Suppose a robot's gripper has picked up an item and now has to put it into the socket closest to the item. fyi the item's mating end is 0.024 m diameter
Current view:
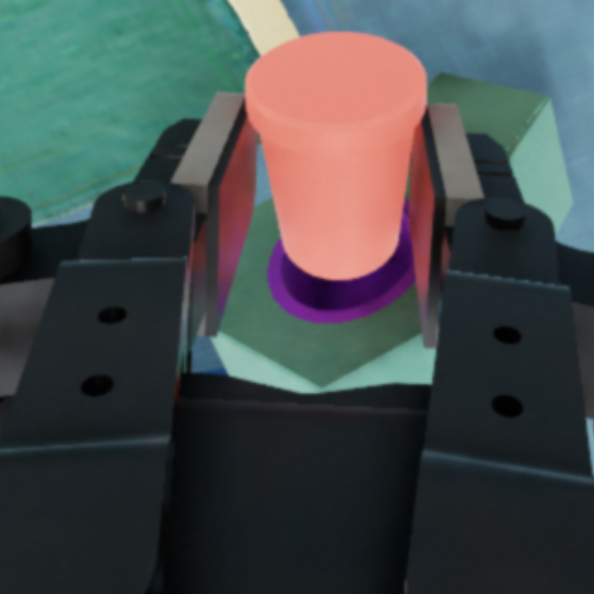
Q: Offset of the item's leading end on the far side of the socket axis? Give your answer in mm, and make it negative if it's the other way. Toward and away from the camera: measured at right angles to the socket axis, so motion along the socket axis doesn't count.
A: -11.8
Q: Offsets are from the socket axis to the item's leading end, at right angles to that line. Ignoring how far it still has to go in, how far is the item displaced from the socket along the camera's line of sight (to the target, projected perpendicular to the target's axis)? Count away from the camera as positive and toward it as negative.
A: -11.8 mm
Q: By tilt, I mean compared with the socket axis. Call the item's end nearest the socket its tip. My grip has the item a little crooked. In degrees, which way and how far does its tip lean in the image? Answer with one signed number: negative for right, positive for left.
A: 14°
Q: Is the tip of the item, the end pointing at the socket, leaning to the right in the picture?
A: No
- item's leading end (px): [340, 239]
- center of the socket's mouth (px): [348, 251]
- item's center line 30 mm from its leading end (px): [336, 94]
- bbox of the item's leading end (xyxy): [282, 199, 399, 283]
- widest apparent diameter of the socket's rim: 143 px
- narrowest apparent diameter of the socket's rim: 101 px
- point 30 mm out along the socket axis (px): [303, 131]
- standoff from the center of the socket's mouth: 14.2 mm
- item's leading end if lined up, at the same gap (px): [328, 197]
